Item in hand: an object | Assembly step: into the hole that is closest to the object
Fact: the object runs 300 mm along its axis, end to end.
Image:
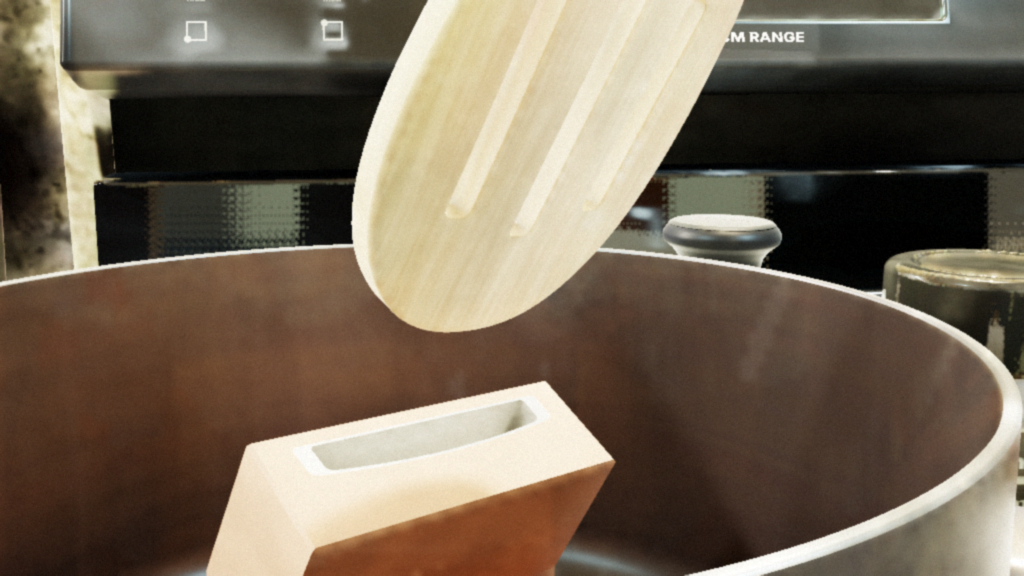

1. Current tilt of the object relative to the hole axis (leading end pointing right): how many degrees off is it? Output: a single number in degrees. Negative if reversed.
0
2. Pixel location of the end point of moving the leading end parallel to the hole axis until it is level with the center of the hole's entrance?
[420, 417]
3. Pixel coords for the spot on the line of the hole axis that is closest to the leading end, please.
[477, 341]
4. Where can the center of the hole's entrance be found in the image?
[435, 435]
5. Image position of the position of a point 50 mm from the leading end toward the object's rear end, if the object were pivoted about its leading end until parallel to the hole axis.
[575, 58]
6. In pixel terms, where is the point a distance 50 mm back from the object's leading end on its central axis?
[577, 59]
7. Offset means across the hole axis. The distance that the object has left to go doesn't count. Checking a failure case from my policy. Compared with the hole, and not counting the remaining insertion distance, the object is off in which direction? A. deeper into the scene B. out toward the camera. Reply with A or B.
A
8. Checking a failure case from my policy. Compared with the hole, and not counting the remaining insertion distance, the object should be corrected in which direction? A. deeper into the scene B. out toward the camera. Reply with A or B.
B
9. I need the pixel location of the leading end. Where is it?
[460, 323]
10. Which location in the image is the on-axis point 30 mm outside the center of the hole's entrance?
[494, 304]
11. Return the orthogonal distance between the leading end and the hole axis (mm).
5 mm
